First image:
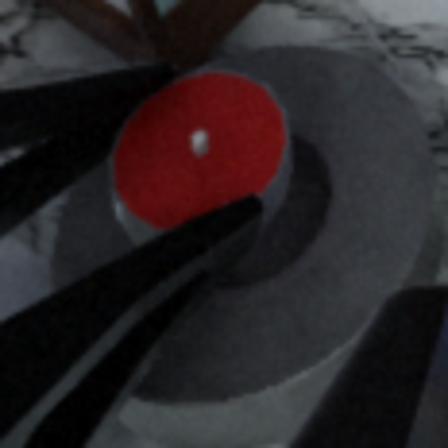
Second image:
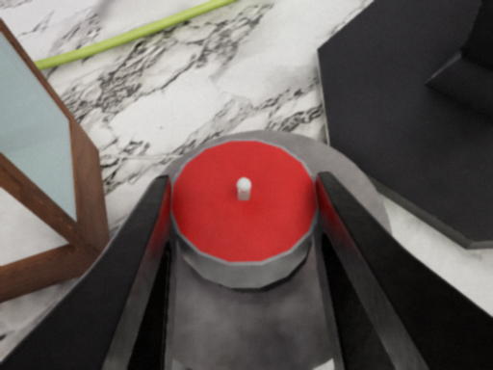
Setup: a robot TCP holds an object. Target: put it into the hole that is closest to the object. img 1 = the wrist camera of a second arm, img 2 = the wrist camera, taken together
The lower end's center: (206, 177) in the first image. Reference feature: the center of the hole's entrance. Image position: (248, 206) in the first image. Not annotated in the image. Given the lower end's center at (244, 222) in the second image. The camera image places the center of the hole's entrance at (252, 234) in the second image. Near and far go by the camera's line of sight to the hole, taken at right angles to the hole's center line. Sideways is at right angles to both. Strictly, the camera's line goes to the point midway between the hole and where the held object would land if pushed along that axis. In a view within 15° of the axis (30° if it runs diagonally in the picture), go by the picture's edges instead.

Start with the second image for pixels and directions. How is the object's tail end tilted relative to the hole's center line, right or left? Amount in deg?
8° right

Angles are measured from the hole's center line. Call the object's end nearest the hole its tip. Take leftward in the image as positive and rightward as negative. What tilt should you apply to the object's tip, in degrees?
-8°

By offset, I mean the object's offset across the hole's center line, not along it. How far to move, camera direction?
6.5 mm away from the camera.

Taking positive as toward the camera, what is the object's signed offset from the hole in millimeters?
+6.5 mm

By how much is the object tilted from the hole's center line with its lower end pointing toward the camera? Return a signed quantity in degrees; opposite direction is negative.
1

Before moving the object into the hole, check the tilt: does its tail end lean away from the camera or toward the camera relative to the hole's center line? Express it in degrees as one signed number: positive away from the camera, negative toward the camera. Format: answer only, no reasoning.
1

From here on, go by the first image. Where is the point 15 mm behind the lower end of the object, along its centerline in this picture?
(200, 146)

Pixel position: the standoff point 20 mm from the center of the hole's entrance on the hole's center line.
(233, 162)

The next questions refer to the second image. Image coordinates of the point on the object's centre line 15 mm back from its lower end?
(244, 193)

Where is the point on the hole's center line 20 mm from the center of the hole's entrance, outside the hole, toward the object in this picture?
(244, 205)

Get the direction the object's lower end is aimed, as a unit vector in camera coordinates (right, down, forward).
[0.00, 0.57, 0.82]

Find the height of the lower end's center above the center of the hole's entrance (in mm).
22.0

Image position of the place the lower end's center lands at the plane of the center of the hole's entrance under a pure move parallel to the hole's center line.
(253, 253)

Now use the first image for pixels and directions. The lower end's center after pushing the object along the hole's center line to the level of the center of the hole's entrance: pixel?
(223, 225)

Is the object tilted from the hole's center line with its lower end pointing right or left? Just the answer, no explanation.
left

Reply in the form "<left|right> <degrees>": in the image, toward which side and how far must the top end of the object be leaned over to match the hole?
left 4

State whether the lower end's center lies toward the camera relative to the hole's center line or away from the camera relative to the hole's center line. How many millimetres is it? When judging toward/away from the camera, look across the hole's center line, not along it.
1.5 mm toward
